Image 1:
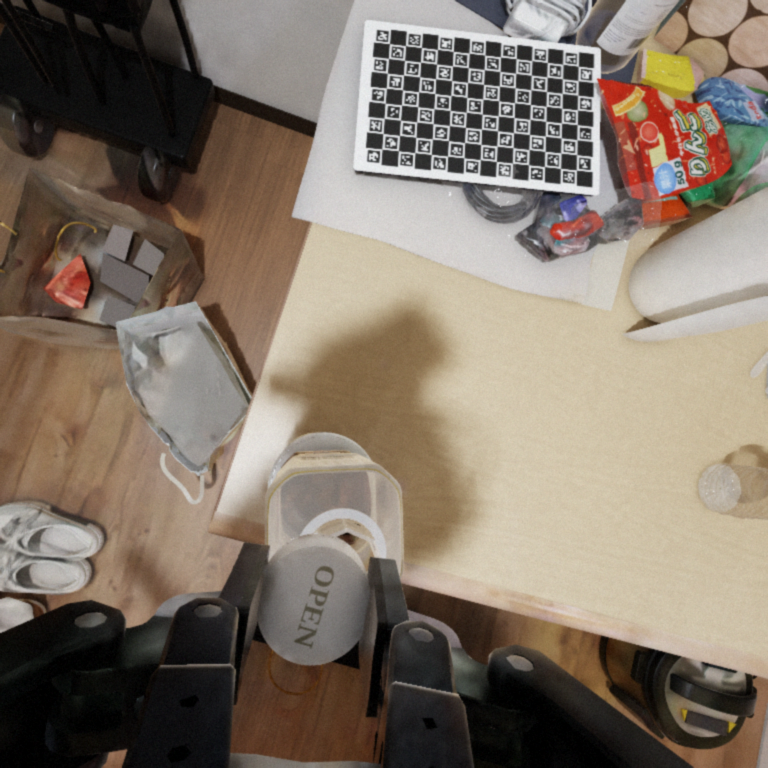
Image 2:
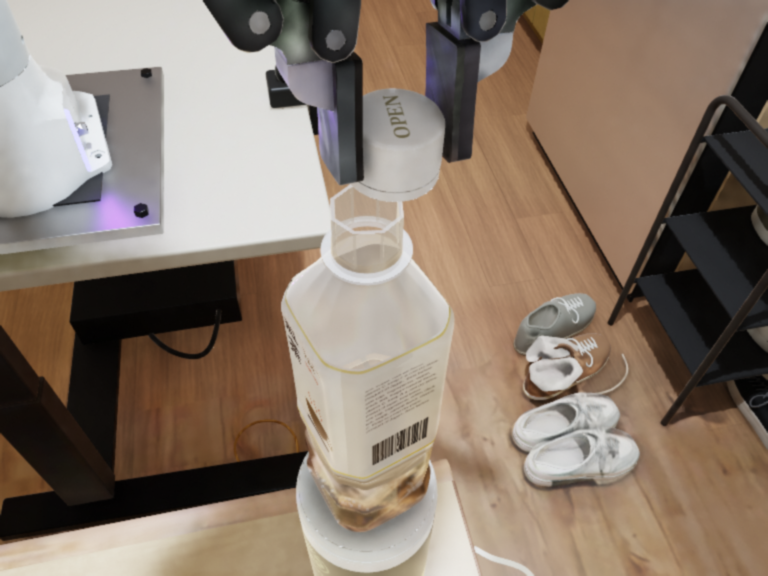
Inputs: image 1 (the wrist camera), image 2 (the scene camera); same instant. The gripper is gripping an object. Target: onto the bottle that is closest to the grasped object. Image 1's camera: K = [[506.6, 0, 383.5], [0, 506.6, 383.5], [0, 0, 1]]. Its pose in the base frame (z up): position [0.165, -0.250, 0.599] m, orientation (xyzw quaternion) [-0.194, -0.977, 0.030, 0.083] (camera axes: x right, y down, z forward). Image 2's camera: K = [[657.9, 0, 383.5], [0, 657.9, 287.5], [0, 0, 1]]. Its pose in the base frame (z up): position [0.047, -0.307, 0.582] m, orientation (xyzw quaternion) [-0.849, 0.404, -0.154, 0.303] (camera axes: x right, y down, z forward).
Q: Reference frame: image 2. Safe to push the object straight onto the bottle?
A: Not yet. Swing the object's back end 2.7° left and 2.5° away from the camera, pivoting on its leading end. Shift the object 8 mm left and 6 mm toward the camera. Then guide it straight on.
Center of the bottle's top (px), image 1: [345, 568]
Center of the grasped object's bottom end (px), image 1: [314, 586]
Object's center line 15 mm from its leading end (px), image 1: [314, 600]
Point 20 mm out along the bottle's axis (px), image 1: [350, 587]
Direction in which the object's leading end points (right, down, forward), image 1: [-0.13, 0.15, 0.98]
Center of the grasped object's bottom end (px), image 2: [391, 168]
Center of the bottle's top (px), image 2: [366, 207]
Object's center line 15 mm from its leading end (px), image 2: [395, 131]
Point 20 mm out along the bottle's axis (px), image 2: [366, 160]
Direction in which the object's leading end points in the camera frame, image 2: [-0.06, 0.60, 0.79]
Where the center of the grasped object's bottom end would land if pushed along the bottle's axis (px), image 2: [390, 195]
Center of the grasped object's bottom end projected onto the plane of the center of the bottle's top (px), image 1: [314, 575]
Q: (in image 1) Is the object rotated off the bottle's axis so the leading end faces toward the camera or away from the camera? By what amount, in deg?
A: 3.6° away
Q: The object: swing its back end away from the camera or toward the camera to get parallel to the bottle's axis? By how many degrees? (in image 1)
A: 3.6° away
